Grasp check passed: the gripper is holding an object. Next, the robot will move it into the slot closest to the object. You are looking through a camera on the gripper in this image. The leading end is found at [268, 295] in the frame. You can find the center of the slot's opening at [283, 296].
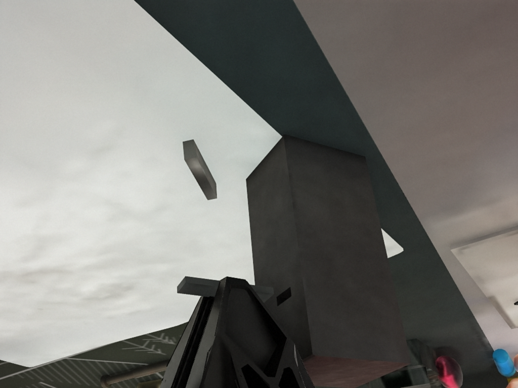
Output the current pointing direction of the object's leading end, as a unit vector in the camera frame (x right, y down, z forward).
[0.87, 0.18, 0.46]
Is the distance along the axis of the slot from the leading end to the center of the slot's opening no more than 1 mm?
No
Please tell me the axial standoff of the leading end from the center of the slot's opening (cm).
0.57
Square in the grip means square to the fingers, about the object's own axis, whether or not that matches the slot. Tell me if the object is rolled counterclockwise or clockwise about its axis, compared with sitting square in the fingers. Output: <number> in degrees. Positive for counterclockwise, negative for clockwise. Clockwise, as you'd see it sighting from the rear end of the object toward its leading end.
0
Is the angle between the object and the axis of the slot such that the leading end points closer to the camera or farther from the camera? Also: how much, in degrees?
1 degree farther
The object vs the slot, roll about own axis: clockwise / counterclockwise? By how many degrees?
2 degrees counterclockwise
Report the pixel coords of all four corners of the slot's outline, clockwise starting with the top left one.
[276, 297], [290, 286], [291, 296], [277, 306]
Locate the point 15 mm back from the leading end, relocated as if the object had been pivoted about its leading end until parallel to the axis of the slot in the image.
[213, 288]
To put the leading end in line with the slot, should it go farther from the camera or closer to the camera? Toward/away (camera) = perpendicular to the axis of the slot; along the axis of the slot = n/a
Farther
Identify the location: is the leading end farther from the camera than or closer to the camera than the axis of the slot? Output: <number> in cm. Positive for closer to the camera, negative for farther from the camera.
0.23
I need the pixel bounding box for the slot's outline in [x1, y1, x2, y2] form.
[276, 286, 291, 306]
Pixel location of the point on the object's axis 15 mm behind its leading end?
[213, 289]
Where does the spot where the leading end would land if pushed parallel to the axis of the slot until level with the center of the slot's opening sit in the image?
[288, 298]
